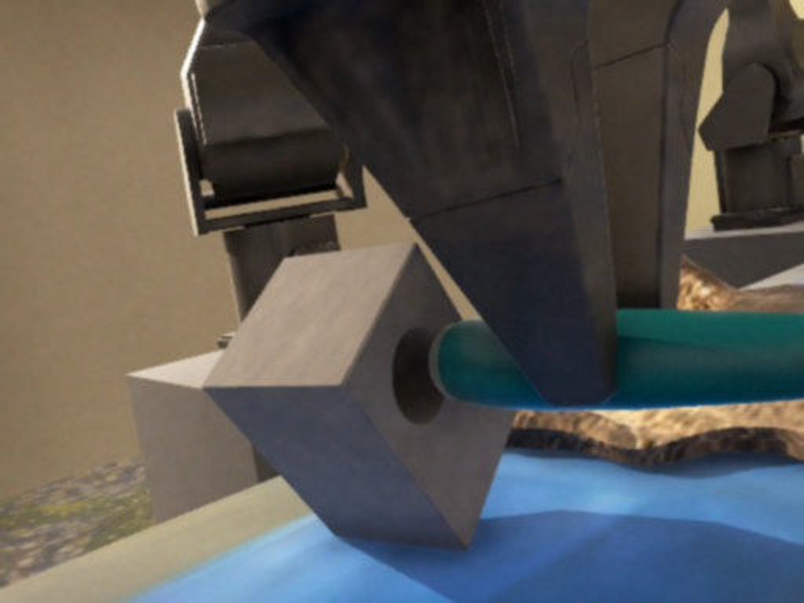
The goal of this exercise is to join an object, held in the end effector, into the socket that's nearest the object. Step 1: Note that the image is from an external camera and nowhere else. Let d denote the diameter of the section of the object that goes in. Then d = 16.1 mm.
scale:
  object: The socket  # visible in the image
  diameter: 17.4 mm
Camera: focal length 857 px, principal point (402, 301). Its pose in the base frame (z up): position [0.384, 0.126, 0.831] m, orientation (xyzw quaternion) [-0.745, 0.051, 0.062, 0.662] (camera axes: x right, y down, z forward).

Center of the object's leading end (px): (447, 362)
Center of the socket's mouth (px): (420, 375)
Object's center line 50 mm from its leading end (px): (721, 357)
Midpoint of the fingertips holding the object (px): (609, 387)
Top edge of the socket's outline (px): (419, 326)
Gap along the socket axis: 2.9 mm
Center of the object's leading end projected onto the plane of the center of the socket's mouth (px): (433, 362)
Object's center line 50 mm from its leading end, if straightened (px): (735, 353)
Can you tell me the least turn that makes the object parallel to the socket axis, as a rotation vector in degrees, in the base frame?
[1, 1, 7]
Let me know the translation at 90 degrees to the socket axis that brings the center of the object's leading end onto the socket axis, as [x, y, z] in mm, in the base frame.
[-2.7, -4.0, -1.2]
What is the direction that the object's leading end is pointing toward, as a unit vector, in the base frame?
[-0.76, 0.65, -0.02]
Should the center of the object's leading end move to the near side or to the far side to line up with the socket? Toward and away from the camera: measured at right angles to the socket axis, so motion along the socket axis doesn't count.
Near side
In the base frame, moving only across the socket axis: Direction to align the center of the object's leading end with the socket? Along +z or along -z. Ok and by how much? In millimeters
-z, 1.2 mm
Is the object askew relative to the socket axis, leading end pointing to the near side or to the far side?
Far side
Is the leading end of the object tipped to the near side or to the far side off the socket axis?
Far side
